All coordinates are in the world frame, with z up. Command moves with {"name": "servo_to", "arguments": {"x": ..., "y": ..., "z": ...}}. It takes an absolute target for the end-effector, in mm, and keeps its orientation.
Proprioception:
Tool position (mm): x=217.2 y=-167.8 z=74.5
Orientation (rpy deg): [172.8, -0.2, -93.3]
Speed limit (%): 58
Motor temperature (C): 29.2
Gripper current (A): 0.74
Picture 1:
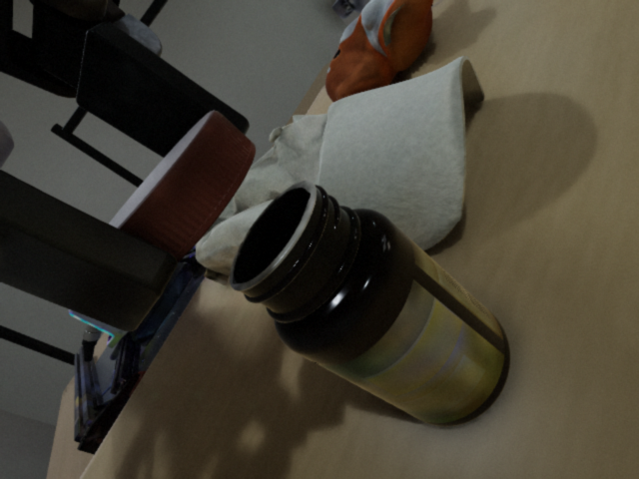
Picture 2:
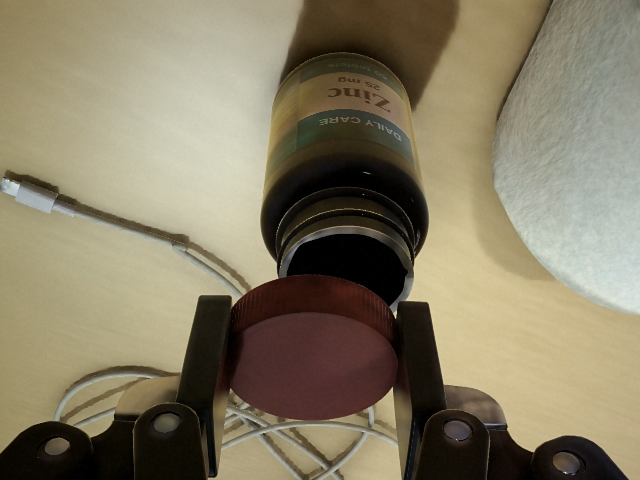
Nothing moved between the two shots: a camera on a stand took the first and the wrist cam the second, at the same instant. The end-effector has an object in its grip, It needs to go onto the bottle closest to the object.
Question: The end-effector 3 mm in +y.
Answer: {"name": "servo_to", "arguments": {"x": 217.2, "y": -164.8, "z": 74.5}}
